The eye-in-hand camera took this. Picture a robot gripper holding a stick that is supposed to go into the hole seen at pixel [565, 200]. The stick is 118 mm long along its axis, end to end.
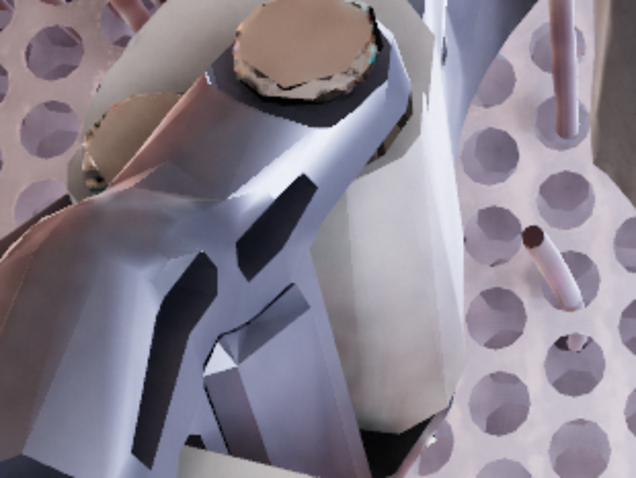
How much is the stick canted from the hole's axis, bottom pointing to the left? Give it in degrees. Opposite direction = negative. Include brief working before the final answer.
Bottom at (567, 127)
30 mm back along its center line: (563, 63)
If it were straight, that would be at (564, 65)
The difference has a component of 1.6 px to the left
At about 8.36 px/mm, that's 1.6 / 8.36 = 0.2 mm
Its back end leans asin(0.2 / 30) = 0° that way
Answer: 0

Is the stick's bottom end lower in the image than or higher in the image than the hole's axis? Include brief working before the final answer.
Bottom at (567, 127), hole at (565, 200)
Gap along the axis ≈ 4.1 mm
Pushed straight in, it lands at (567, 135)
Its miss has a component of 65.4 px toward the top of the picture
Scale that way ≈ 7.26 px/mm
Offset = 65.4 / 7.26 = 9.0 mm
Answer: Higher

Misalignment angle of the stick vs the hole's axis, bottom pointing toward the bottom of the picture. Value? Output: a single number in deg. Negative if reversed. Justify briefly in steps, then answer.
Bottom at (567, 127)
30 mm back along its center line: (563, 63)
If it were straight, that would be at (564, 65)
The difference has a component of 1.7 px toward the top of the picture
At about 8.09 px/mm, that's 1.7 / 8.09 = 0.2 mm
Its back end leans asin(0.2 / 30) = 0° that way
Answer: 0
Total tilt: 1°
